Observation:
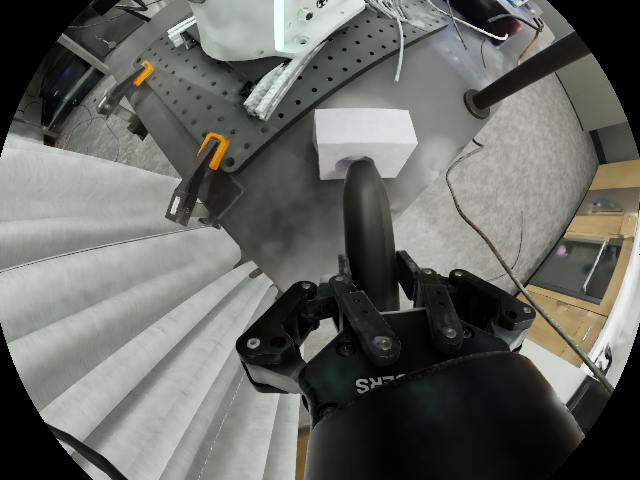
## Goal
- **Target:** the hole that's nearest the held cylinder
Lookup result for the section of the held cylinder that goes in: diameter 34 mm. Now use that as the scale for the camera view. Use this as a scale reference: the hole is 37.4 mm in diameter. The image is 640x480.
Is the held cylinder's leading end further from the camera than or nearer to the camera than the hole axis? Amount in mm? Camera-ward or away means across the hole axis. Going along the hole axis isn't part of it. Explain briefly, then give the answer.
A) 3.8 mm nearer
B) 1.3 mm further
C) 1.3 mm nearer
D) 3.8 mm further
Leading end at (361, 167), hole at (354, 165)
Gap along the axis ≈ 4.1 mm
Pushed straight in, it lands at (360, 163)
Its miss has a component of 1.9 px nearer to the camera
Scale that way ≈ 0.5 px/mm
Offset = 1.9 / 0.5 = 3.8 mm
Answer: A
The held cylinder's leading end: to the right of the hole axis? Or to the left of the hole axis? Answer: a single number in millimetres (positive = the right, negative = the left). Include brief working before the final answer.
Leading end at (361, 167), hole at (354, 165)
Gap along the axis ≈ 4.1 mm
Pushed straight in, it lands at (360, 163)
Its miss has a component of 6.4 px to the right
Scale that way ≈ 1.1 px/mm
Offset = 6.4 / 1.1 = 5.8 mm
Answer: +5.8
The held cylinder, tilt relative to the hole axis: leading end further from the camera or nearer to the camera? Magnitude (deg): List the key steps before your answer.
If it were straight, the held cylinder would be seen about 63° from end-on
It's seen about 58° from end-on
Its back end leans 63 - 58 = 5° nearer to the camera, so its leading end points further from the camera
Answer: Further, 5 deg
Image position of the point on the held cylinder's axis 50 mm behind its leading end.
(367, 219)
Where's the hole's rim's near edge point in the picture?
(353, 155)
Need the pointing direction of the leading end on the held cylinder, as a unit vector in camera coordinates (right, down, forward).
[-0.03, -0.97, 0.26]
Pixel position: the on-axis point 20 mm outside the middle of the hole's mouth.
(357, 185)
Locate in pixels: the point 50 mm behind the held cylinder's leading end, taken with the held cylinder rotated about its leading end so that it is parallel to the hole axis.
(367, 221)
